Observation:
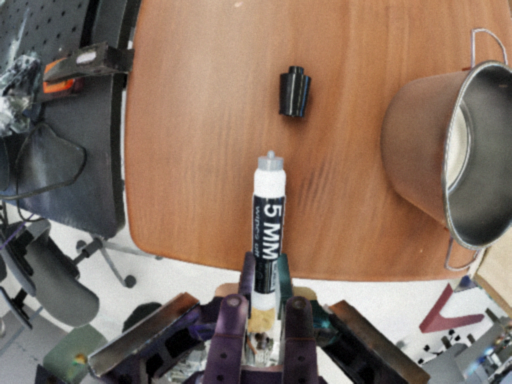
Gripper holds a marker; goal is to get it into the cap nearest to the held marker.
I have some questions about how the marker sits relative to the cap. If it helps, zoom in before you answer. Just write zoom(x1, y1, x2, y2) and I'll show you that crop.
zoom(180, 50, 380, 250)
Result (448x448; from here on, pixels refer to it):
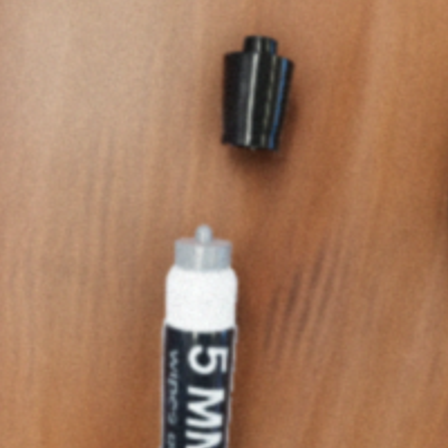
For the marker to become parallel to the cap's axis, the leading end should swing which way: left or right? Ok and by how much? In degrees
Right, 4°
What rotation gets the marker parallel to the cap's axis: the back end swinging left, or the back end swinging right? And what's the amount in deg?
Left, 4°
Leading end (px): (204, 225)
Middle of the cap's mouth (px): (249, 147)
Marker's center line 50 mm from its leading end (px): (195, 420)
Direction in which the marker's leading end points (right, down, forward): [0.03, -0.95, -0.30]
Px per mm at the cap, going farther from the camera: 0.2
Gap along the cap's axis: 19 mm
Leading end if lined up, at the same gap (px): (241, 221)
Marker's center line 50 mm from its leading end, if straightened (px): (181, 417)
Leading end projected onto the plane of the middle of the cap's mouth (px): (213, 141)
